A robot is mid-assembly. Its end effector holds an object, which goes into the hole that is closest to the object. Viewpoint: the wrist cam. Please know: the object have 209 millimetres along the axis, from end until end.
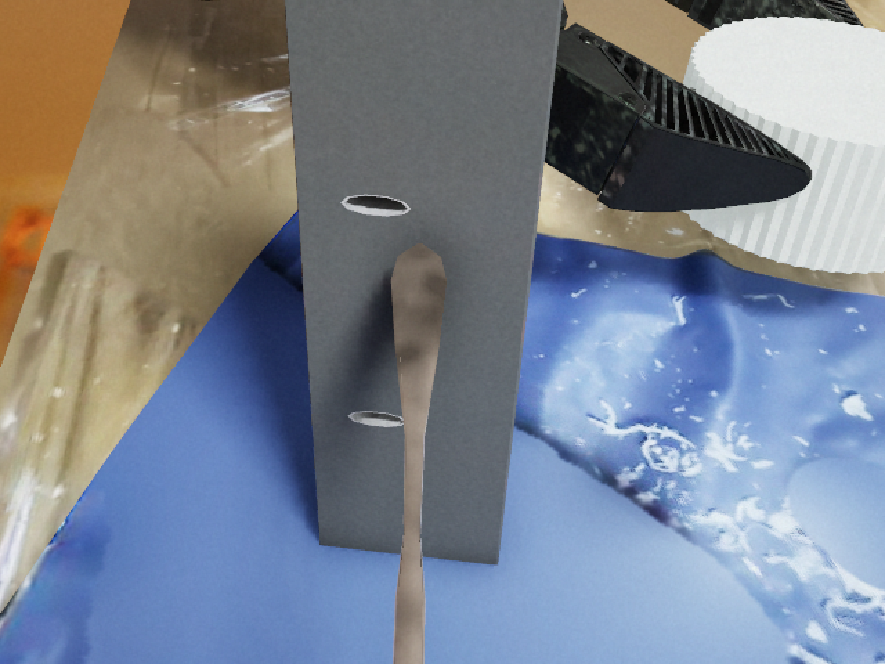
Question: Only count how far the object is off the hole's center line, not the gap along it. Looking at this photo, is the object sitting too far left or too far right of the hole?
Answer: It's sitting too far right.
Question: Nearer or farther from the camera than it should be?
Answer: farther
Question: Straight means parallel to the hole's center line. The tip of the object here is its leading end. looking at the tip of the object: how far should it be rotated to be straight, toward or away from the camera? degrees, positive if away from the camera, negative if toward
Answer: +6°
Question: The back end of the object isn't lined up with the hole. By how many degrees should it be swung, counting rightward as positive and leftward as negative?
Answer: -8°
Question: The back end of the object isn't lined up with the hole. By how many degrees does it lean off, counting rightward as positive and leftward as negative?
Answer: +8°
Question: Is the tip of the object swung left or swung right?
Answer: It's swung left.
